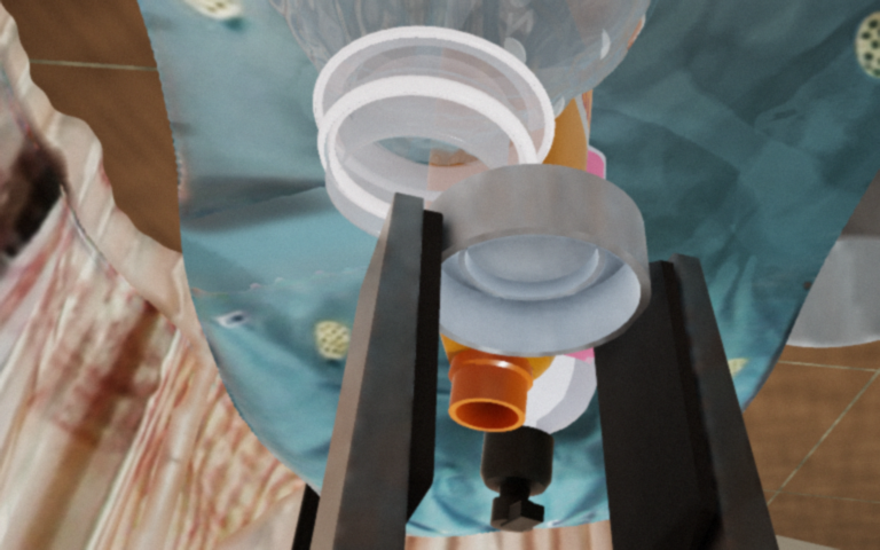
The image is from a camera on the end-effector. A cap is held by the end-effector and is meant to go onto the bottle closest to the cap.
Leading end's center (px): [530, 234]
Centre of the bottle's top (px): [420, 194]
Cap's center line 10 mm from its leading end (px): [531, 287]
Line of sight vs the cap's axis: 52 degrees
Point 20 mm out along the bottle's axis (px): [401, 303]
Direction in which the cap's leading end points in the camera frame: [0.05, -0.82, 0.57]
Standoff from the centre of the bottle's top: 3.5 mm
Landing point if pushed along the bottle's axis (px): [532, 216]
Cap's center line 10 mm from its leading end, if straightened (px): [526, 288]

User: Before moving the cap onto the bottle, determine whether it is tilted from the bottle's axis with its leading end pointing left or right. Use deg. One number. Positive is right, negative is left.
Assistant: -4

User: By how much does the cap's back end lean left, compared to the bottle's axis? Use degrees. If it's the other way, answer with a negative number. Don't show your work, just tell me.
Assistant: -4

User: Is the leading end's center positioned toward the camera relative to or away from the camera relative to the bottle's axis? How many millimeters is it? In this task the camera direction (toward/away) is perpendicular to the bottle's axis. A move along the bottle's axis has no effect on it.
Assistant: 1.9 mm away

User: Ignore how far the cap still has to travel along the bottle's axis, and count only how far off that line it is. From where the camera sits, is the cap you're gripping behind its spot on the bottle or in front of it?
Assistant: Behind

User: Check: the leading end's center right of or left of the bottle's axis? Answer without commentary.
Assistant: Right

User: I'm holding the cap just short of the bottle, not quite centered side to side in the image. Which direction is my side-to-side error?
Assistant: Rightward.

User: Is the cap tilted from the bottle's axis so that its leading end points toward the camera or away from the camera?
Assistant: Away
